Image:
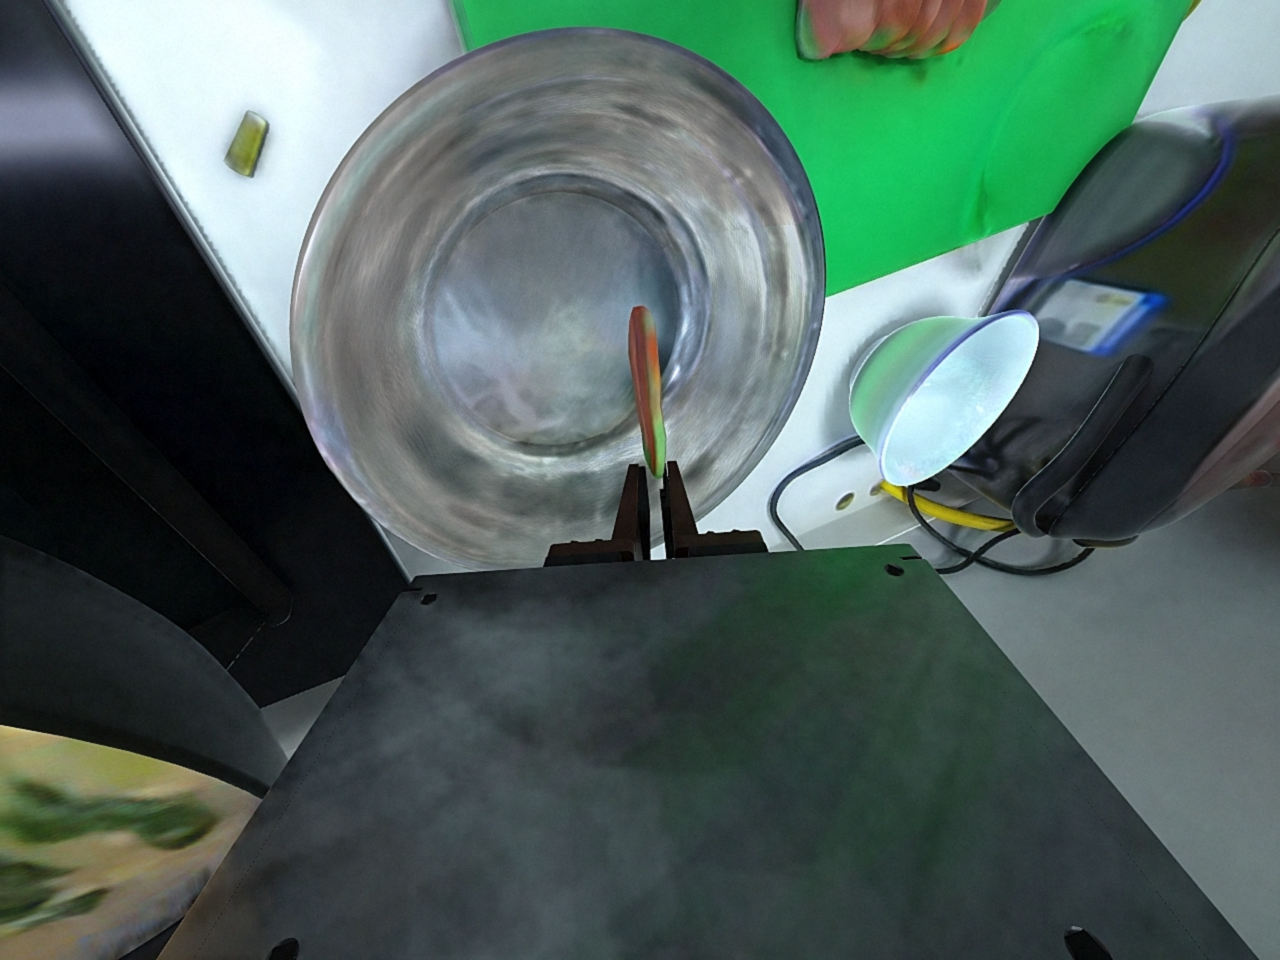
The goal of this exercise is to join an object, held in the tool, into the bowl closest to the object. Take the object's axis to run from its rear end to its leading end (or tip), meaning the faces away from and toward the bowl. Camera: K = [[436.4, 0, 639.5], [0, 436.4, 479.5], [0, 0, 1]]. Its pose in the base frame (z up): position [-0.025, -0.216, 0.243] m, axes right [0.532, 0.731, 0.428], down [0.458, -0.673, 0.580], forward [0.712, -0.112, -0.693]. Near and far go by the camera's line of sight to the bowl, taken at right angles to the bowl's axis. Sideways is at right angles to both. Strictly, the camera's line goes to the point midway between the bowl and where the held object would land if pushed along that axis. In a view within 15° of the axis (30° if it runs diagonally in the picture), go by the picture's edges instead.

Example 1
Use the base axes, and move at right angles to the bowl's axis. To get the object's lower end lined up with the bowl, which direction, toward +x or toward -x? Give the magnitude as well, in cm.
-x, 0.24 cm
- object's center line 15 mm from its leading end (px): (648, 408)
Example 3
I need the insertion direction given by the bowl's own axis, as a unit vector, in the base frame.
[0.00, 0.00, -1.00]
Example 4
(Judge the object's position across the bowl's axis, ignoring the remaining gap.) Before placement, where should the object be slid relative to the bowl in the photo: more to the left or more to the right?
It should be slid more to the left.
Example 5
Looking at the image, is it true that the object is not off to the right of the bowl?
No
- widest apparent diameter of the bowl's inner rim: 519 px
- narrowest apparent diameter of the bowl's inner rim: 458 px
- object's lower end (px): (638, 388)
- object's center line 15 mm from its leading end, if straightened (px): (654, 405)
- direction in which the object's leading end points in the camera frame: [-0.28, -0.66, 0.70]
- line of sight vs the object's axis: 35.2°
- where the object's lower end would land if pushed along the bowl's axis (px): (632, 383)
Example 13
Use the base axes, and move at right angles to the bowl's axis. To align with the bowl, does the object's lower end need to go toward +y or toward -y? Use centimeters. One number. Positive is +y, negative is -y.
-0.92
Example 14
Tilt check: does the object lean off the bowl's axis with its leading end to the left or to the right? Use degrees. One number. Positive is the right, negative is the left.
9.2
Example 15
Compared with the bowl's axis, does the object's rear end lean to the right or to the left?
left
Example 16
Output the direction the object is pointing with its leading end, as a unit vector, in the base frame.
[0.04, 0.16, -0.99]
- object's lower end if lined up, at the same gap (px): (618, 400)
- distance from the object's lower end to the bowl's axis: 0.95 cm
